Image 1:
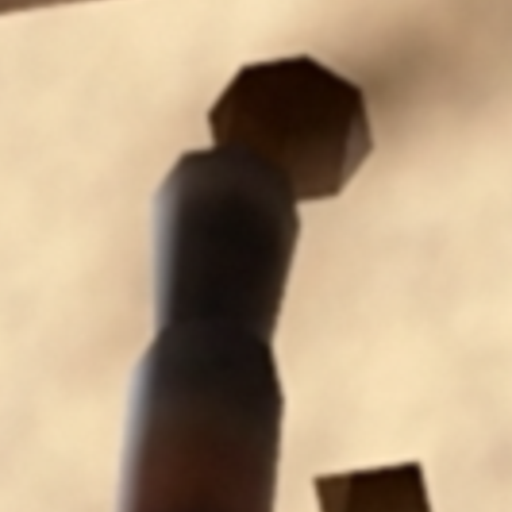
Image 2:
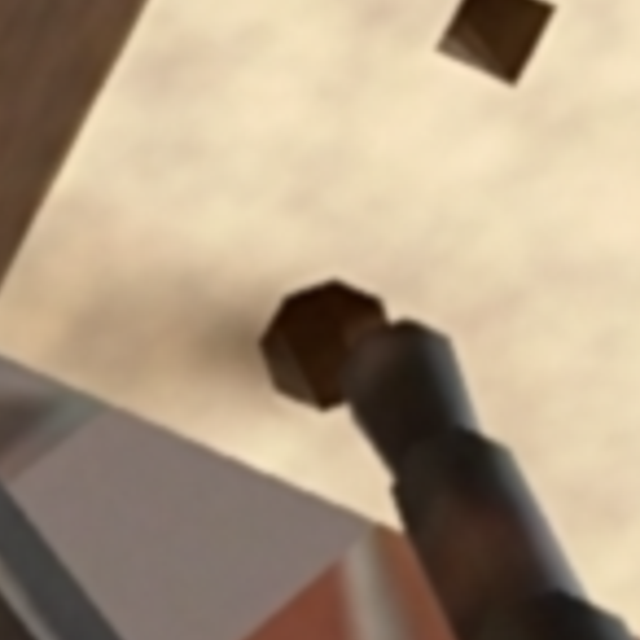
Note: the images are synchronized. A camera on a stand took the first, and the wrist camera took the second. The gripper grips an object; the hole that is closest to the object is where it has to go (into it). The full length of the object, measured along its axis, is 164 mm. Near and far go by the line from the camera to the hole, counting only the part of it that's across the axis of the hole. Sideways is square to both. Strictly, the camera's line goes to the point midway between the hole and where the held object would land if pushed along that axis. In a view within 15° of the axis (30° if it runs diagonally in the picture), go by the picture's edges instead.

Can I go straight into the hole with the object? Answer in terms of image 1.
No. Shift the object 2 mm right and 2 mm to the near side. Then guide it straight in.
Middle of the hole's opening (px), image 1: (290, 130)
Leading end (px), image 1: (227, 201)
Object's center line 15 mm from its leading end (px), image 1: (212, 339)
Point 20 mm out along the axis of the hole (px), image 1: (257, 313)
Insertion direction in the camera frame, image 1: [0.11, -0.42, 0.90]
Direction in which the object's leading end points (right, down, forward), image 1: [0.08, -0.42, 0.90]
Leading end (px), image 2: (397, 372)
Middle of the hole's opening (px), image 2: (328, 345)
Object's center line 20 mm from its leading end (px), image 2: (456, 491)
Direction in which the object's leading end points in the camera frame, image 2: [-0.15, -0.23, 0.96]
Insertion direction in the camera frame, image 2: [-0.17, -0.24, 0.95]
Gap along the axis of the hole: 4 mm
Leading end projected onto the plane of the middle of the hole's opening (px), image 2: (384, 347)
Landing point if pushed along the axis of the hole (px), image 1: (234, 163)
